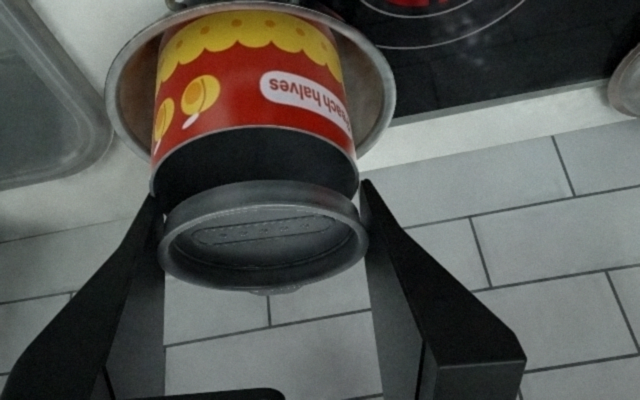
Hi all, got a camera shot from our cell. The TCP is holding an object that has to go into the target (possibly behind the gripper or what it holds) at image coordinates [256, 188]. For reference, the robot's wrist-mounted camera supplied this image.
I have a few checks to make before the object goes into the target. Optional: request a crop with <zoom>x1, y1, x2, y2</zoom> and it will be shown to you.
<zoom>90, 0, 430, 340</zoom>
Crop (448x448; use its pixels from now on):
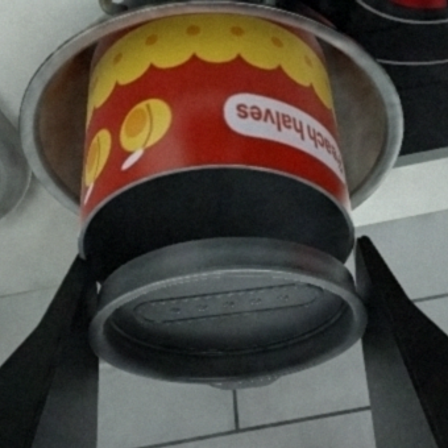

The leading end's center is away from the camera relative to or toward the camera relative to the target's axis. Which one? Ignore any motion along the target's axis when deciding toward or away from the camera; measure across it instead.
Away

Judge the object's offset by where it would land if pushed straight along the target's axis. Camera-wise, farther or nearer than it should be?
Farther

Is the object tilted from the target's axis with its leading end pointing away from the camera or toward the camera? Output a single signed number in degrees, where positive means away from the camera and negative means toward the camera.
-4

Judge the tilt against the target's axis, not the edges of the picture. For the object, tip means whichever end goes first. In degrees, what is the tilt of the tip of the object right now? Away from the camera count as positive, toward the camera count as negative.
-4°

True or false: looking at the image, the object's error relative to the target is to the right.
True

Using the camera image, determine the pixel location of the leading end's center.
(228, 298)

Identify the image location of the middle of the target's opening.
(219, 248)

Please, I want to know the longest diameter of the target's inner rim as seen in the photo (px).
265 px

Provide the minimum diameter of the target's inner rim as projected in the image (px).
145 px

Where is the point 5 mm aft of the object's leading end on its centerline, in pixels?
(229, 317)

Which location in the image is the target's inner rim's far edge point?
(224, 311)

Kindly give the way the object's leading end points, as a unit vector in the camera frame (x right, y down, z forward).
[-0.10, -0.88, 0.47]

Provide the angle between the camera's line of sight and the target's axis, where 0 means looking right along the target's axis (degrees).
57 degrees

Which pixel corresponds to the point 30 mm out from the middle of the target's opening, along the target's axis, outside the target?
(227, 363)

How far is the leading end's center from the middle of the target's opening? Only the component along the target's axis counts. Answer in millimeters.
9 mm

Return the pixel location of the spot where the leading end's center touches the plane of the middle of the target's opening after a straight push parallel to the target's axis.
(226, 266)

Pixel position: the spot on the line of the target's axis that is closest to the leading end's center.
(221, 281)

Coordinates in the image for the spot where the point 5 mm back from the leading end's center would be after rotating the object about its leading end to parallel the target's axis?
(229, 316)
